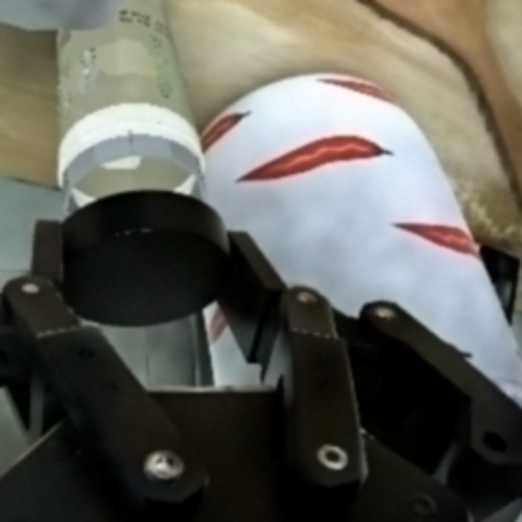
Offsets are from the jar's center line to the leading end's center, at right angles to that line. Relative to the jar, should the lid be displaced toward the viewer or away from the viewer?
Away from the viewer
